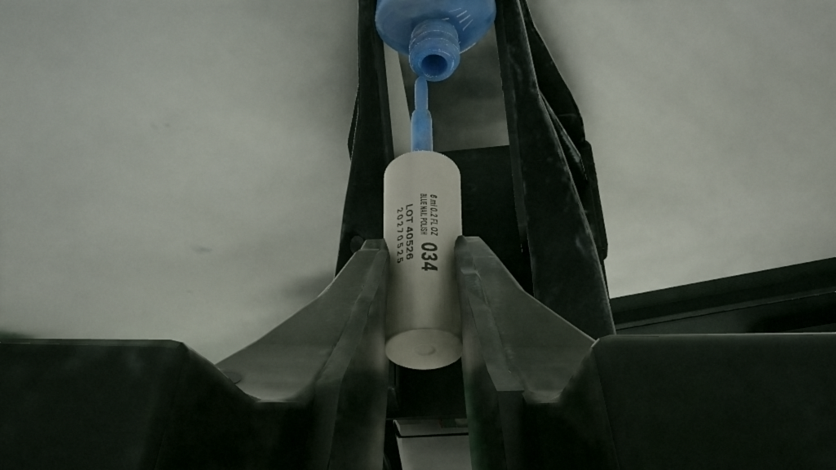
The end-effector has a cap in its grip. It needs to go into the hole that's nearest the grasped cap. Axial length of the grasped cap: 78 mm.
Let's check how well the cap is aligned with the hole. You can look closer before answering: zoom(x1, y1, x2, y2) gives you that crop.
zoom(310, 10, 480, 180)
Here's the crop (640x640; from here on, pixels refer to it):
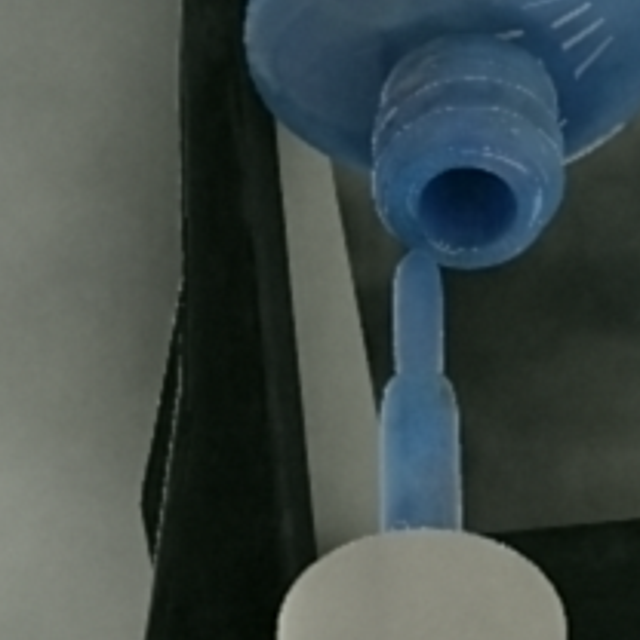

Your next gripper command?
Shift the cap 3.2 mm right and 3.4 mm closer to the camera. Then slide it straight in.

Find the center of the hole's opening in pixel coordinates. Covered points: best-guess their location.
(467, 207)

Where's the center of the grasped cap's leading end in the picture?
(417, 257)

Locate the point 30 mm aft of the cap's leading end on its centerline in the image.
(421, 578)

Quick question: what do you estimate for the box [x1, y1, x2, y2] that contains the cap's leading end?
[397, 241, 438, 274]

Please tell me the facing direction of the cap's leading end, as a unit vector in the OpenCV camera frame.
[0.00, -0.77, 0.63]

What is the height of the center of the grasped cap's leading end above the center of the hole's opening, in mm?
1.1 mm

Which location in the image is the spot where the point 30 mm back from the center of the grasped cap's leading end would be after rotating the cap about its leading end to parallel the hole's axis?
(411, 589)

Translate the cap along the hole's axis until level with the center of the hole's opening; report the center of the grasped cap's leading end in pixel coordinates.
(417, 247)

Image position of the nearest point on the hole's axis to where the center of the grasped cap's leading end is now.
(467, 218)
